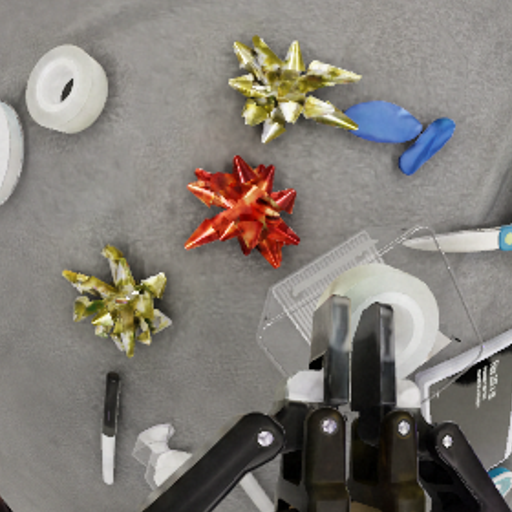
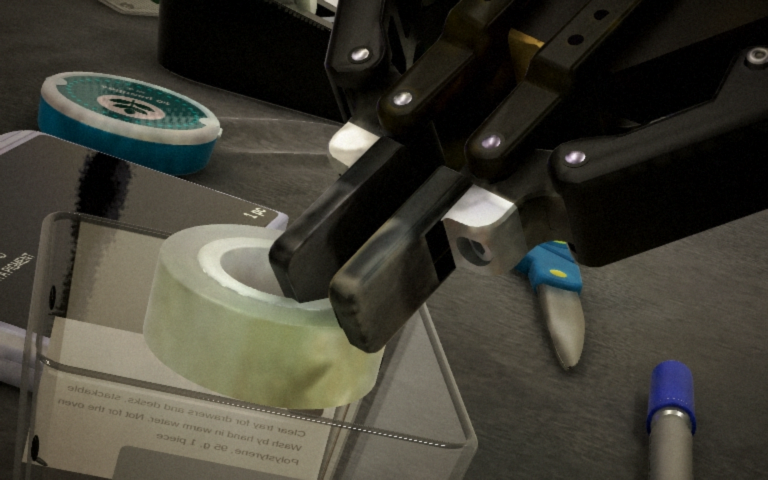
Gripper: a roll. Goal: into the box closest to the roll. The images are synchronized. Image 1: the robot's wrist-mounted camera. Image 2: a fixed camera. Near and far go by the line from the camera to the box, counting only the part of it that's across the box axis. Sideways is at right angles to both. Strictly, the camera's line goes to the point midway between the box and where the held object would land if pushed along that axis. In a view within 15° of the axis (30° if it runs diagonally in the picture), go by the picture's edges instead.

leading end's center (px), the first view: x=368, y=318
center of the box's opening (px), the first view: x=390, y=351
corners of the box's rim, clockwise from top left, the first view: x=256, y=334, x=427, y=223, x=484, y=353, x=354, y=447
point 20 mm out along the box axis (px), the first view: x=408, y=370
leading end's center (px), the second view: x=260, y=352
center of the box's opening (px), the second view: x=248, y=318
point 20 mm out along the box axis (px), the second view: x=269, y=240
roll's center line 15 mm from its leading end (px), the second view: x=275, y=291
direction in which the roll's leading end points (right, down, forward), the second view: [-0.24, 0.91, 0.34]
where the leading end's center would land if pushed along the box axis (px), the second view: x=257, y=362
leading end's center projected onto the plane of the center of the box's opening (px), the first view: x=366, y=316
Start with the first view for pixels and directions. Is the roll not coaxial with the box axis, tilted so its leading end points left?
yes
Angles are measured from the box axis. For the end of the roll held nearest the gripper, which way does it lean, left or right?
right
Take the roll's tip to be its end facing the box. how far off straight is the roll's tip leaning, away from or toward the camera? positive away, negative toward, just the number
+2°
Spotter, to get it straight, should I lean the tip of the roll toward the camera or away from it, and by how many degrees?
Toward the camera, 2°
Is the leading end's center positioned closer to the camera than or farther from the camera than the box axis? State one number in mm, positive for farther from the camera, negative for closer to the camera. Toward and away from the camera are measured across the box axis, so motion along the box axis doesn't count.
-25.2
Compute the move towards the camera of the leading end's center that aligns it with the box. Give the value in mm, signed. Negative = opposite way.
-25.2
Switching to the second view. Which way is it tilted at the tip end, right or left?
right
